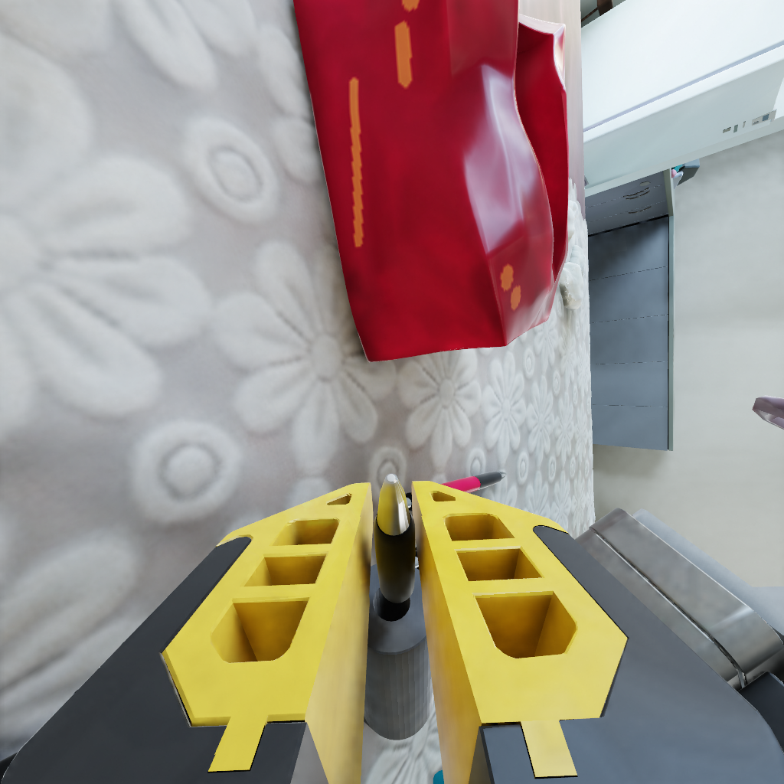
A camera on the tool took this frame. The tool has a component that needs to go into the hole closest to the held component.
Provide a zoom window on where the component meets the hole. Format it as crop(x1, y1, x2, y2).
crop(320, 440, 530, 650)
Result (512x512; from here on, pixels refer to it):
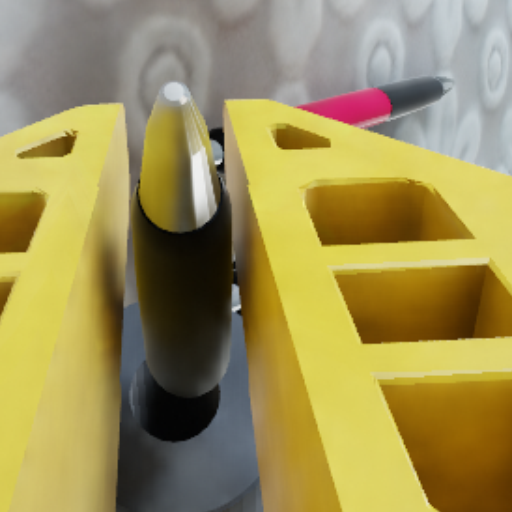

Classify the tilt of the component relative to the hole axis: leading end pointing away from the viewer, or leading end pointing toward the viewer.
Away

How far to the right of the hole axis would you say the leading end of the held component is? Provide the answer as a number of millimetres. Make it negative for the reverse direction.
1.9

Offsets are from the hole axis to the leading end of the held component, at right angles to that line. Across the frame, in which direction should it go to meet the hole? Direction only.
left

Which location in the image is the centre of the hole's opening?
(173, 393)

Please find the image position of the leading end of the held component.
(186, 348)

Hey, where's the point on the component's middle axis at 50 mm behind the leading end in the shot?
(175, 129)

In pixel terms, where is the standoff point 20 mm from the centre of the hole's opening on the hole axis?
(167, 288)

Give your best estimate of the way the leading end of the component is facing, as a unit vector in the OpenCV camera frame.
[0.03, 0.73, 0.68]

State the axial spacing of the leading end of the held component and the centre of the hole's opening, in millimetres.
9.2 mm

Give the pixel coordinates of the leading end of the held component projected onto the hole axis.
(170, 347)

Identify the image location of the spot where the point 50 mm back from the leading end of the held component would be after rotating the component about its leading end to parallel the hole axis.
(170, 11)

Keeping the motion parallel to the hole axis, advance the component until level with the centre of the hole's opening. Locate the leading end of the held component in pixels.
(188, 394)
